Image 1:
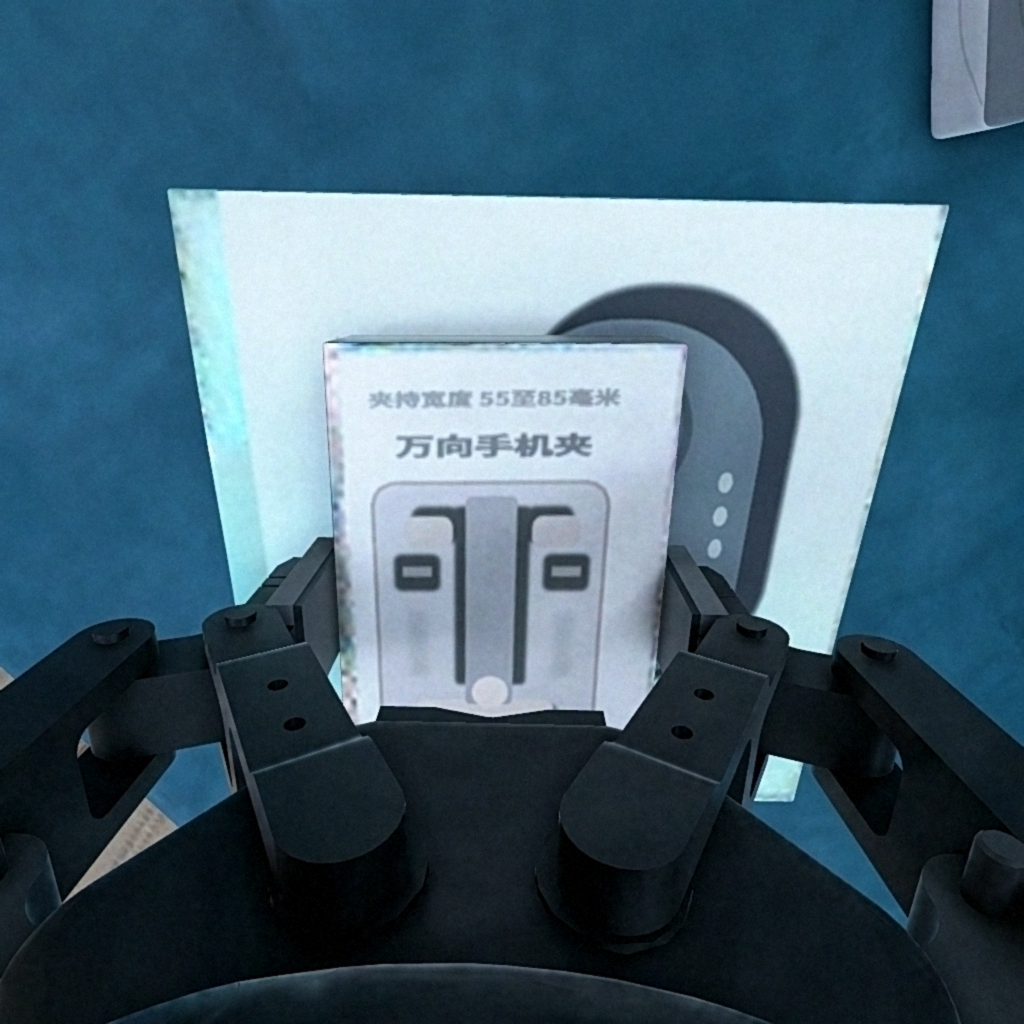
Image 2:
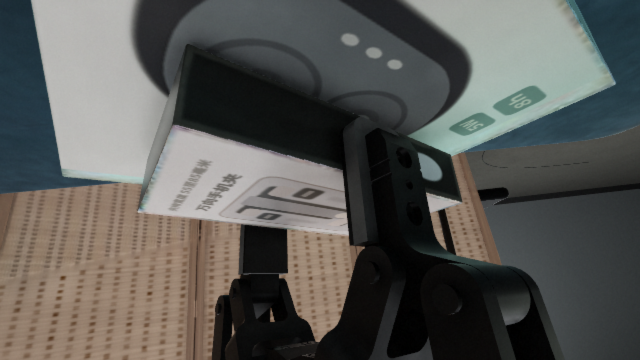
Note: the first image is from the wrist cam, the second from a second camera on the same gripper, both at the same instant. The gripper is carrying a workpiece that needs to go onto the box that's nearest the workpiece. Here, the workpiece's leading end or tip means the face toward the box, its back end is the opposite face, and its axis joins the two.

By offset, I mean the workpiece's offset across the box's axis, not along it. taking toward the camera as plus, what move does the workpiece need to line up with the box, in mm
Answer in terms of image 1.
+1.0 mm
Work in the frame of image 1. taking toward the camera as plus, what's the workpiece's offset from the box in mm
-1.0 mm
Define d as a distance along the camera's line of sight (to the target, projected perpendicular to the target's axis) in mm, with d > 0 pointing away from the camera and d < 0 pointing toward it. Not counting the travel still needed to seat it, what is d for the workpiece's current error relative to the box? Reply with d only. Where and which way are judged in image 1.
1.0
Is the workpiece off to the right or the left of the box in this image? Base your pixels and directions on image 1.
The left
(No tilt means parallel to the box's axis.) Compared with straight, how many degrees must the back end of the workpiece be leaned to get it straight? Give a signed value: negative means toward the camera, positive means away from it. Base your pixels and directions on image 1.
+4°
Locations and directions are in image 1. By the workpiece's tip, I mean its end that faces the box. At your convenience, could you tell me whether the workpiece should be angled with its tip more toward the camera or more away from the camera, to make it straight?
Toward
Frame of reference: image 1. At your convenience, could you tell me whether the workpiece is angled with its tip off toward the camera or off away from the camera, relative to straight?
Away
